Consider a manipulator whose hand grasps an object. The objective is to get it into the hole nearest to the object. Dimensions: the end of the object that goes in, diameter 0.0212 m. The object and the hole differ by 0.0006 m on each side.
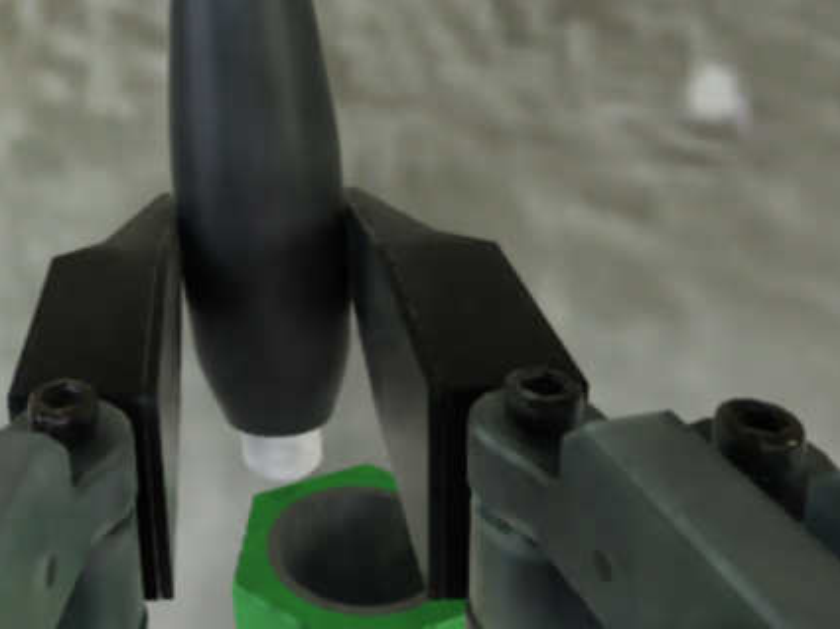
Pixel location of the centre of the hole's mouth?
[360, 545]
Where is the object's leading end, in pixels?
[283, 460]
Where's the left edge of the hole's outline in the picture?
[277, 546]
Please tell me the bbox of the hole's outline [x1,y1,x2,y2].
[278, 493, 444, 606]
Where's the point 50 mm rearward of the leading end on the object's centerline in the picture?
[248, 96]
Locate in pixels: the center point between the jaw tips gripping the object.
[257, 207]
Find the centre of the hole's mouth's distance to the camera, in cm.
15.6 cm
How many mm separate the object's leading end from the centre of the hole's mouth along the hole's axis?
14.7 mm
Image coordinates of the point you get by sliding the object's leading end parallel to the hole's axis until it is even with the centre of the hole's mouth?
[292, 555]
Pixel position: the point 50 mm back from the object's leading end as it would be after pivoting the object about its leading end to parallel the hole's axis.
[248, 101]
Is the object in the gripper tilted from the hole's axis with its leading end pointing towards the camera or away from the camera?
towards
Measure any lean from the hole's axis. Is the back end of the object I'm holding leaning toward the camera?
No.
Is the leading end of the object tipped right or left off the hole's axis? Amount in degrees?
0 degrees
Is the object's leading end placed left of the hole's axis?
yes
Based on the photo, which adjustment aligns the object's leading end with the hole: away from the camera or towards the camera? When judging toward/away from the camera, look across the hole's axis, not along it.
away
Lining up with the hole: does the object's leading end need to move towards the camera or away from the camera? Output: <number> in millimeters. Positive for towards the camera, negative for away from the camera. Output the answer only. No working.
-1.7
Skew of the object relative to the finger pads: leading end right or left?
right
